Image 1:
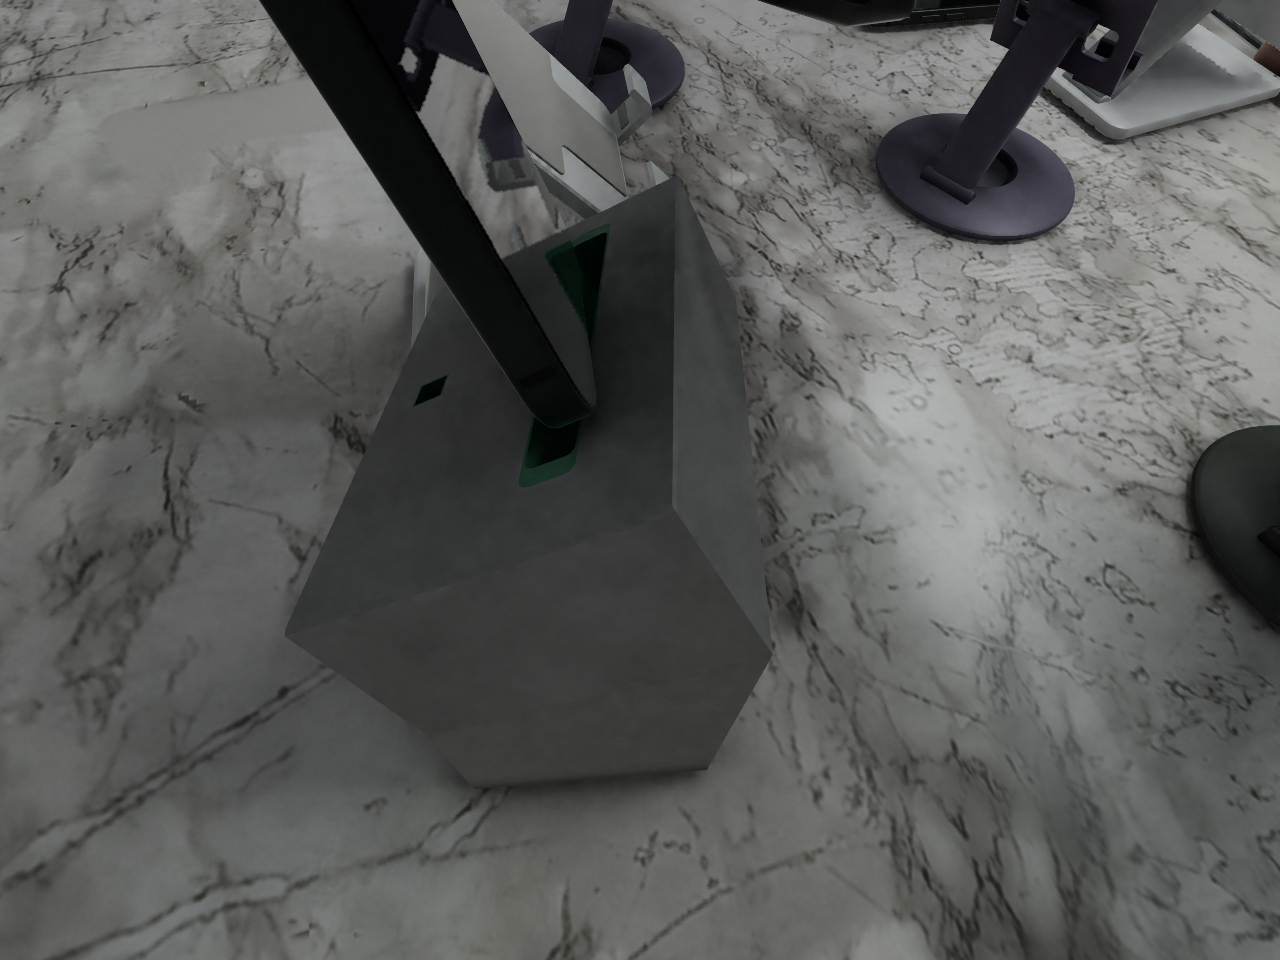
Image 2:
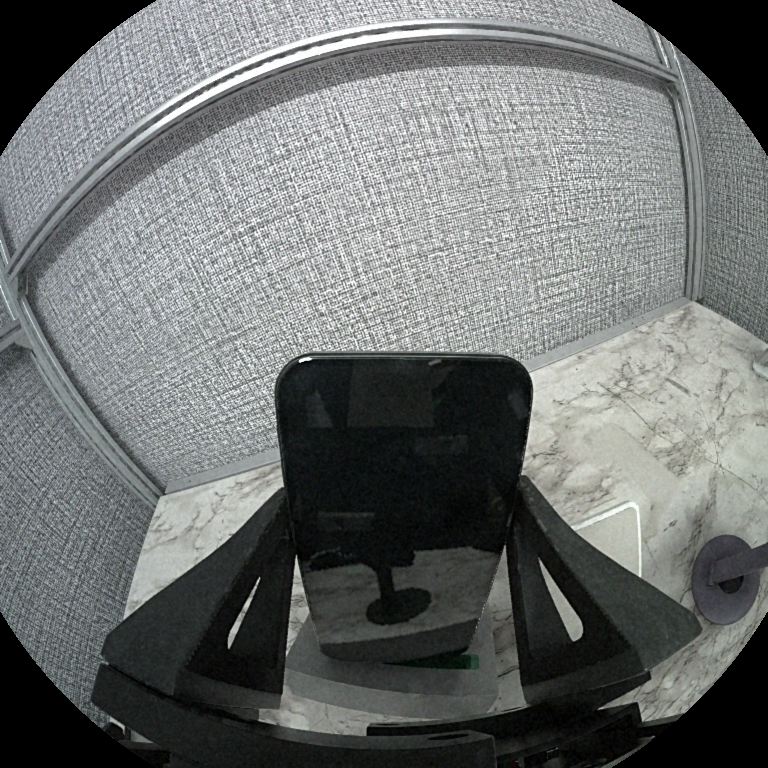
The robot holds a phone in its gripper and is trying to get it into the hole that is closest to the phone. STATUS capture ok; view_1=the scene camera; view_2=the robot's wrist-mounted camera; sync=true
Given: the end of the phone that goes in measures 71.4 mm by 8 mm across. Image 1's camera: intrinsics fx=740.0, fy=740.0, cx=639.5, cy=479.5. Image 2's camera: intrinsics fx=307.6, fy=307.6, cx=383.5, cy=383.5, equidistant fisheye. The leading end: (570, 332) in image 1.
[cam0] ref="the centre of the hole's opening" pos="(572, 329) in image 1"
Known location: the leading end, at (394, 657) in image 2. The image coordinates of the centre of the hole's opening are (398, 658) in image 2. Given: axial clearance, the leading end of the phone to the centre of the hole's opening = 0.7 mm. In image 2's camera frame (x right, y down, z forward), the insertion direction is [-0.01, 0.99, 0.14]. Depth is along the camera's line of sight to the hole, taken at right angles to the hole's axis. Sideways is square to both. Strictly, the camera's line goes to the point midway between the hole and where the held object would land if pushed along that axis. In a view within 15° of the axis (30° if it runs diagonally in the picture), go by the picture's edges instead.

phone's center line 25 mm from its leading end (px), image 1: (501, 210)
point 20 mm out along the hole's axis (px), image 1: (513, 239)
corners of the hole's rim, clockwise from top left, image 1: (571, 247), (607, 230), (574, 453), (522, 471)
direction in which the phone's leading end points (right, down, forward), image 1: [0.39, 0.67, 0.63]
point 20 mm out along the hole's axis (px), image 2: (400, 638)
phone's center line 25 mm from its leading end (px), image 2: (396, 634)
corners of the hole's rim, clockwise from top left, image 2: (330, 640), (470, 655), (471, 668), (325, 652)
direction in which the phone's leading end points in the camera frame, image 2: [-0.01, 0.98, 0.20]
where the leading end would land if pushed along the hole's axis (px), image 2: (394, 657)
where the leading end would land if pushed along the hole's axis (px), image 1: (571, 335)

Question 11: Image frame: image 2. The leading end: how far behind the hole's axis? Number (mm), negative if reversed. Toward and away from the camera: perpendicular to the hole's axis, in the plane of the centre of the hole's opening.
0.1

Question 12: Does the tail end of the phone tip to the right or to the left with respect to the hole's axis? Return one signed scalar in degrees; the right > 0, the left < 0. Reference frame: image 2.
0

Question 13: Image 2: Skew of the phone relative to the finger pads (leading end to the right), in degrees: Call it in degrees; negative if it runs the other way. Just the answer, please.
-1

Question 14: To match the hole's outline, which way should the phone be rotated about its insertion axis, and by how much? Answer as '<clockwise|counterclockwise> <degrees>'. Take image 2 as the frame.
clockwise 10

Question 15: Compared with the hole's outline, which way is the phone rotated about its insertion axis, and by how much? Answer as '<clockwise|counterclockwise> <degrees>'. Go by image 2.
counterclockwise 10

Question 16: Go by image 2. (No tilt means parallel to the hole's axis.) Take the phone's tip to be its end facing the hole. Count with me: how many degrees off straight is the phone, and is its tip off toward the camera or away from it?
4 degrees, away from the camera.

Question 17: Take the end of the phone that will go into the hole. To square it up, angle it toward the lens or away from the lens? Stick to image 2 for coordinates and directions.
Toward the lens
